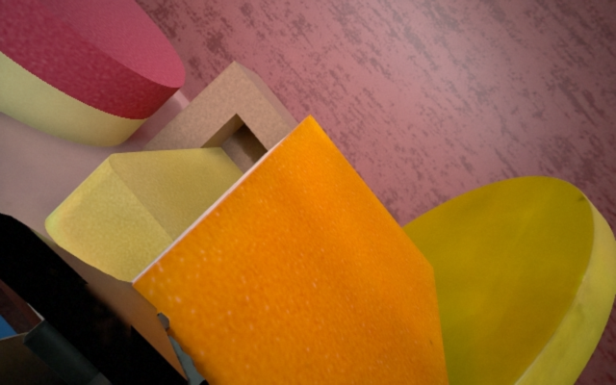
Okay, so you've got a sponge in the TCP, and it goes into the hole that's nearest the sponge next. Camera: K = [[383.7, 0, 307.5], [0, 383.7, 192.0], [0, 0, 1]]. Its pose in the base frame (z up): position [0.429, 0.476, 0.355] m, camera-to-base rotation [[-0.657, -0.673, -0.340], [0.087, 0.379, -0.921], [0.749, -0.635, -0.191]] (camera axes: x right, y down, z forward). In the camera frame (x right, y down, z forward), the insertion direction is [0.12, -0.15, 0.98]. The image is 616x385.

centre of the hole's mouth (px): [272, 196]
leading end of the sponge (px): [350, 209]
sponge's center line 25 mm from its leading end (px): [340, 245]
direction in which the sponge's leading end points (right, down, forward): [0.22, -0.39, 0.90]
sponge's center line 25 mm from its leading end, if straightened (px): [349, 226]
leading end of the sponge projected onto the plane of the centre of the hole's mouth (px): [351, 200]

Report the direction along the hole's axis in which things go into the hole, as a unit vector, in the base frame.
[-0.32, -0.95, 0.00]

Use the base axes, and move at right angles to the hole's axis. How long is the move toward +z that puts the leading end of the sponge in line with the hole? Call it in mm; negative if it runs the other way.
-24

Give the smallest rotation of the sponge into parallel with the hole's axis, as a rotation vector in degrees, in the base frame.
[13, -4, -7]

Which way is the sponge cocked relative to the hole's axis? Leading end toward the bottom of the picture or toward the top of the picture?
up

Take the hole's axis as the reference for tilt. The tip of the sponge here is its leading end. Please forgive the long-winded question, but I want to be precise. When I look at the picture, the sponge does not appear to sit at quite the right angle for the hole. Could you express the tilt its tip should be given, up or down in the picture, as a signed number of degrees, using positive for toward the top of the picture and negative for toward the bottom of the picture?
-14°

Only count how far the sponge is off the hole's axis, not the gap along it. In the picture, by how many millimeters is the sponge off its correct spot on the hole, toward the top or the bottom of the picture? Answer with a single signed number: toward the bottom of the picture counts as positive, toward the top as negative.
+1 mm

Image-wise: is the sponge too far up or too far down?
Too far down

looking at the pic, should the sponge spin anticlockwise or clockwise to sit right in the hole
anticlockwise

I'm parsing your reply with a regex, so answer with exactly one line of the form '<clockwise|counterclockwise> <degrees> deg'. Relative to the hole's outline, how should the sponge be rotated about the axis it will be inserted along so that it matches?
counterclockwise 2 deg

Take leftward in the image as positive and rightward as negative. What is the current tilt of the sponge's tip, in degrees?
-6°

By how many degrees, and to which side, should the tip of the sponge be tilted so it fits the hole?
6° to the left
